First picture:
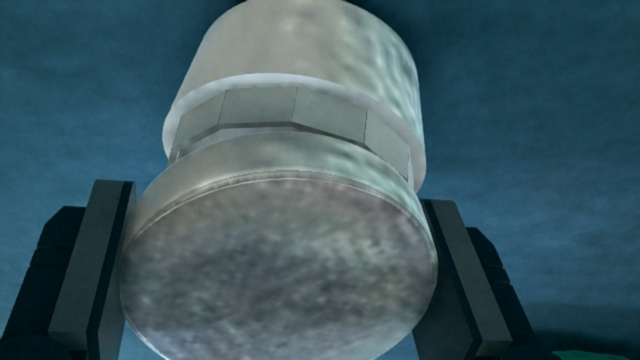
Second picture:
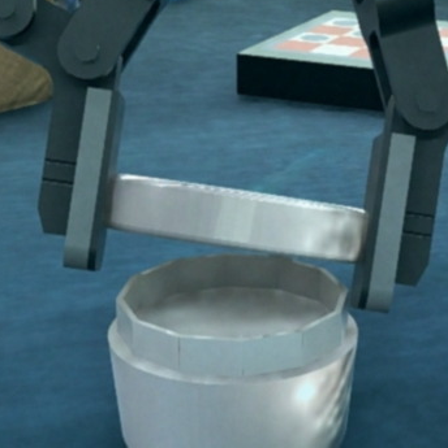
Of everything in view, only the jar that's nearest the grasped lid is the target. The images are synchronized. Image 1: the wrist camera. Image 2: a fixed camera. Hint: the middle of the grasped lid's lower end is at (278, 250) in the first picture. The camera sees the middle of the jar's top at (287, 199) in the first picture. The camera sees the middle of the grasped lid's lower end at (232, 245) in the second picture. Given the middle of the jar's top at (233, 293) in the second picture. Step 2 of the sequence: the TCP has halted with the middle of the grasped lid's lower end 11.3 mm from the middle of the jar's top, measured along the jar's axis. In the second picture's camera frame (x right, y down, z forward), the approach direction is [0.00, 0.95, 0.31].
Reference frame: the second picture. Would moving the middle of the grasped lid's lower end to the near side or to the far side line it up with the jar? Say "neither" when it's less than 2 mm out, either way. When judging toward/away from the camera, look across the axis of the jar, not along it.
neither
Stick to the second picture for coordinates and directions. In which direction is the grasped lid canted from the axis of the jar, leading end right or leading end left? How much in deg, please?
Left, 9.1 degrees
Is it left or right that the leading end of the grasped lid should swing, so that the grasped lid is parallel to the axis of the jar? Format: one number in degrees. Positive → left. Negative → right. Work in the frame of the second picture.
-9.1
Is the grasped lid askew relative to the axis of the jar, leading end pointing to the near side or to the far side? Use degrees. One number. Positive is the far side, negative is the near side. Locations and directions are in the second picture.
-19.0
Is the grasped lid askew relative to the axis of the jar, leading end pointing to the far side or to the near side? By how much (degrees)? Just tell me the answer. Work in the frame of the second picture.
Near side, 19.0 degrees
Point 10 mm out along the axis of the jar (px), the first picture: (280, 243)
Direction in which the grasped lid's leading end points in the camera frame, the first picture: [-0.09, -0.63, 0.77]
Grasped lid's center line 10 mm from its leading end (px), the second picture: (238, 199)
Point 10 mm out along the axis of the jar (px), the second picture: (232, 250)
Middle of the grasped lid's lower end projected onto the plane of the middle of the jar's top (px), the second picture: (232, 294)
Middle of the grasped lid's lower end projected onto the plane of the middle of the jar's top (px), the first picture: (287, 199)
